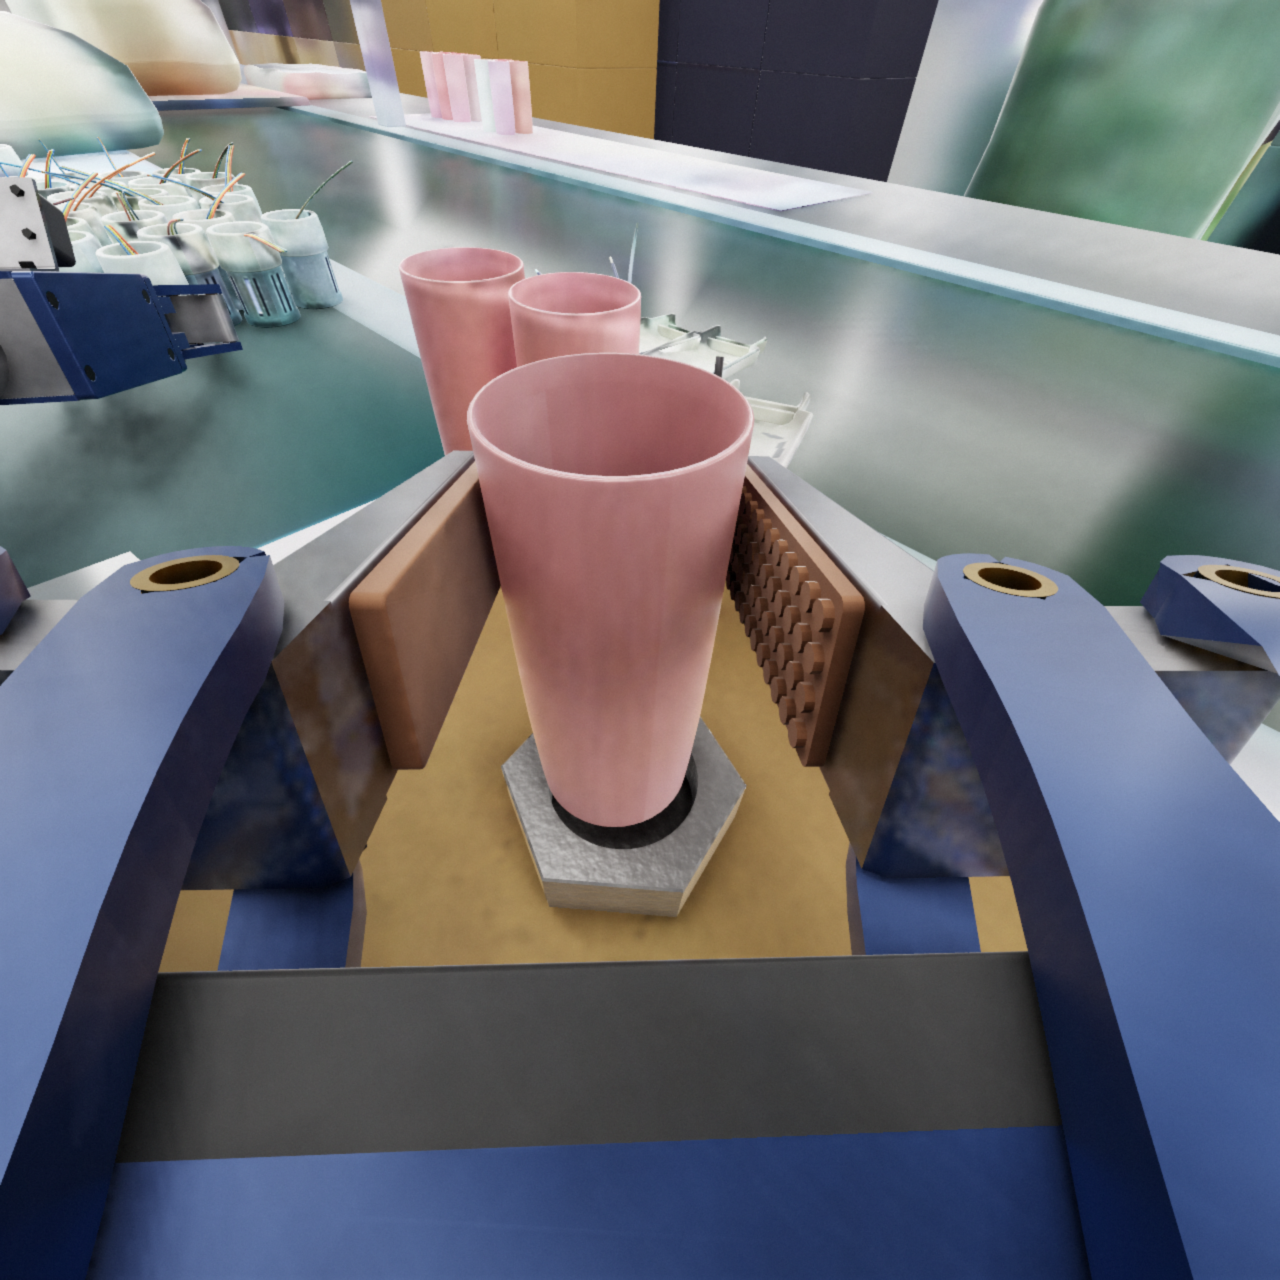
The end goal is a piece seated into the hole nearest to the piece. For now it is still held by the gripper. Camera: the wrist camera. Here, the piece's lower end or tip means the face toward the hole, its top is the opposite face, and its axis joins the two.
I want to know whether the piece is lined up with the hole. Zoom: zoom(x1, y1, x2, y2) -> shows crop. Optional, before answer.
zoom(280, 280, 920, 920)
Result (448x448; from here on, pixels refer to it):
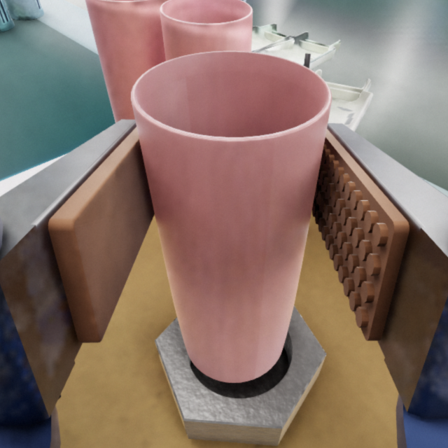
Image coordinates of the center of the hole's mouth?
(240, 346)
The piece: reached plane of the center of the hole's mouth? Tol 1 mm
yes
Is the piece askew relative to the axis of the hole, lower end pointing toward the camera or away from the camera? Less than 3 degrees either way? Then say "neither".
neither
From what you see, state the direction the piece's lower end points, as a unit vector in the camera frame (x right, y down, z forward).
[-0.03, 0.68, 0.73]
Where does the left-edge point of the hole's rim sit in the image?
(187, 345)
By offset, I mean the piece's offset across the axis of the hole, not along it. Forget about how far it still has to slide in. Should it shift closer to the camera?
Yes
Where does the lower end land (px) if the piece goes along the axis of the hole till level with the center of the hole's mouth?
(234, 337)
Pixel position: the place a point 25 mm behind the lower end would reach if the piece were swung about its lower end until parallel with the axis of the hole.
(235, 297)
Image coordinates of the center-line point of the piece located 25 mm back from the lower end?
(234, 296)
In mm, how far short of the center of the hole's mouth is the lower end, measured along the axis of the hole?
0.4 mm
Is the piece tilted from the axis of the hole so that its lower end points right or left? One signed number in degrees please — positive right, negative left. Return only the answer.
+1
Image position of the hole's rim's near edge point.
(239, 398)
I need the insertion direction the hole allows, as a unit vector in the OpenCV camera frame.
[-0.04, 0.67, 0.74]
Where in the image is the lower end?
(234, 337)
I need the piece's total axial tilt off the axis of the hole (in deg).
1
